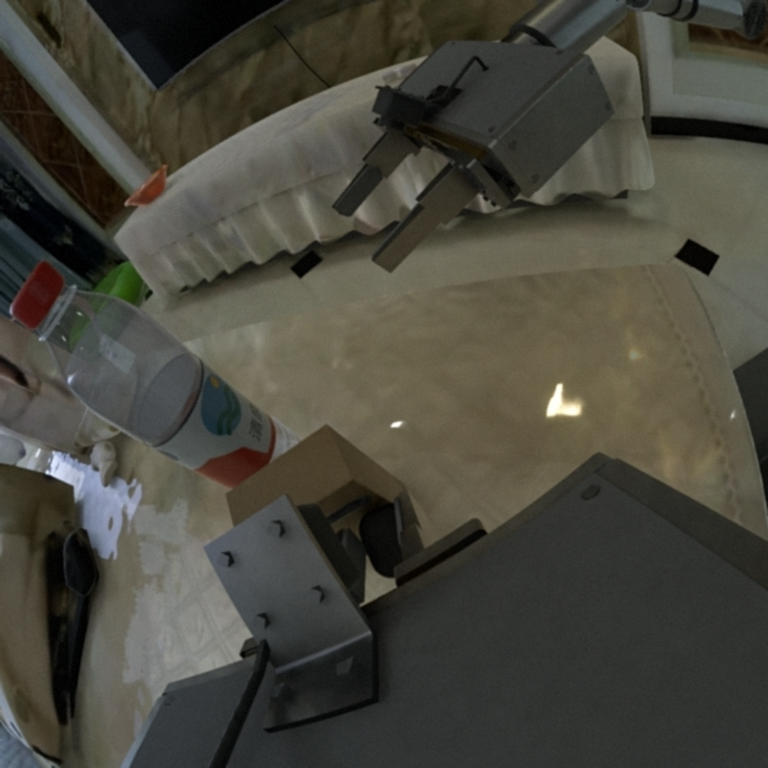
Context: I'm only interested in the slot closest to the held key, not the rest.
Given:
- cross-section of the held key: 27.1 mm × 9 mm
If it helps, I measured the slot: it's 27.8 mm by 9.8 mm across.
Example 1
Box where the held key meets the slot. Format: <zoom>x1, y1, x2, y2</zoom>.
<zoom>240, 460, 440, 660</zoom>
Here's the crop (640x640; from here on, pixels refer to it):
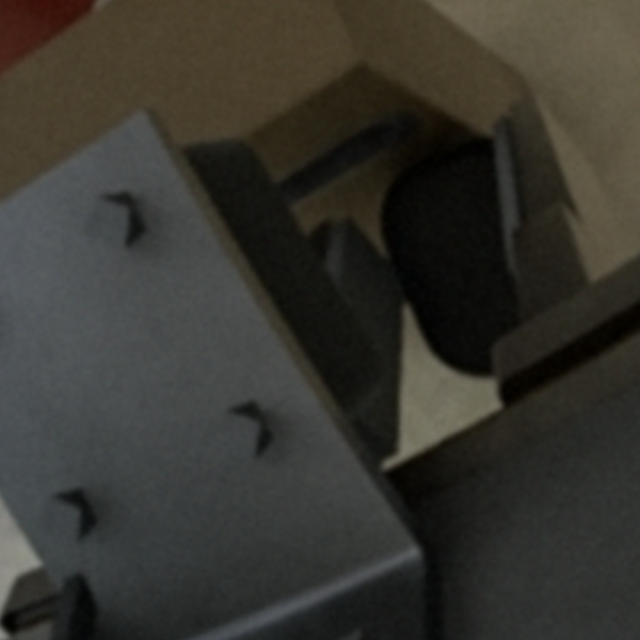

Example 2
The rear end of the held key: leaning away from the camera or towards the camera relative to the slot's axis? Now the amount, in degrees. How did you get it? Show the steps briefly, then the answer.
If it were straight, the held key would be seen about 68° from end-on
It's seen about 69° from end-on
Its rear end leans 69 - 68 = 1° away from the camera, so its leading end points towards the camera
So: 1° away

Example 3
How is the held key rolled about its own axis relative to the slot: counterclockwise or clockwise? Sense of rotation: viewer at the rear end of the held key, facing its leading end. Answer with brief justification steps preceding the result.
Across its leading end, its midline runs from (390, 177) to (493, 130)
Matched to the slot, that would run from (394, 179) to (490, 127)
So it's rolled about 11° clockwise
So: Clockwise

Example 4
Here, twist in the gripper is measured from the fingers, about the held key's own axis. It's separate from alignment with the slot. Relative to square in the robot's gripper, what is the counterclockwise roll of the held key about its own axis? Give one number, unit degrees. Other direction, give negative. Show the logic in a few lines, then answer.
Across its leading end, its midline runs from (390, 177) to (493, 130)
Square in the fingers, that would run from (394, 179) to (489, 127)
So it's rolled about 12° clockwise
So: -12

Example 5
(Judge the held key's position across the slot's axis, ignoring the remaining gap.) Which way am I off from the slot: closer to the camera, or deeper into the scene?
Deeper into the scene.
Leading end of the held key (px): (441, 154)
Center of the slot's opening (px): (317, 175)
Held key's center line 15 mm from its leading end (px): (479, 238)
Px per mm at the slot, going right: 6.9
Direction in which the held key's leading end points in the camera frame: [-0.37, -0.70, 0.61]

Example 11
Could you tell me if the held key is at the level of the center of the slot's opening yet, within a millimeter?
Yes
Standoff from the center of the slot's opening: 0.6 mm
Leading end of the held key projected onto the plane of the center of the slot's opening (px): (440, 150)
